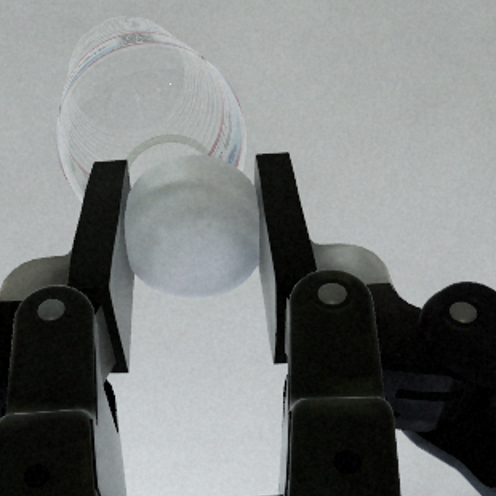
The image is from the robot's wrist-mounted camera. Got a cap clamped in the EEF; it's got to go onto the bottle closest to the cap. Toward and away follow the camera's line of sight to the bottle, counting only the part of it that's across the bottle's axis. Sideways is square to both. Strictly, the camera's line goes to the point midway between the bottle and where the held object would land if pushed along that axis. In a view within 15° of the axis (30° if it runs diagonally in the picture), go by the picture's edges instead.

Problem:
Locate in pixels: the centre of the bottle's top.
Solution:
[175, 199]
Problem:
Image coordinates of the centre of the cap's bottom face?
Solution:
[193, 216]
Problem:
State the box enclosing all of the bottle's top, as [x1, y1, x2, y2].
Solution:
[131, 157, 218, 239]
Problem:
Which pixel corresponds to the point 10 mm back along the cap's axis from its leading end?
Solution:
[193, 241]
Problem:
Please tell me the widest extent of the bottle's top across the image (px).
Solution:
89
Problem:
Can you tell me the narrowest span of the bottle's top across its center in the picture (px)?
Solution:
81
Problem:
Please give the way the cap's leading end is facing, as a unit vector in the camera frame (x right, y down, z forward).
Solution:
[-0.01, -0.36, 0.93]
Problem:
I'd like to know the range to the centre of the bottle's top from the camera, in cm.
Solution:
15.9 cm
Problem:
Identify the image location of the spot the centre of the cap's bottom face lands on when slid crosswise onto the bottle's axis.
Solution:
[196, 248]
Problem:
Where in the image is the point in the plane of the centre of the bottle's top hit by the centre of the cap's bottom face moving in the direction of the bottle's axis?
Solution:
[173, 171]
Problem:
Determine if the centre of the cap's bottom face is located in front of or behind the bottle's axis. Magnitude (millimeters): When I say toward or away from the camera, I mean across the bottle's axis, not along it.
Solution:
7.1 mm in front
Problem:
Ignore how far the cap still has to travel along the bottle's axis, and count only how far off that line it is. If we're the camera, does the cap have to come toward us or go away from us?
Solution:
away from us
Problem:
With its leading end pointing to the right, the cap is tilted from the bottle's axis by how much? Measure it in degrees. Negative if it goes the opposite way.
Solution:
11.8
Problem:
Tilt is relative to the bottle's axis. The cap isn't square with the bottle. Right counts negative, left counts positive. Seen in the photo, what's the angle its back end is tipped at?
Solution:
11.8°
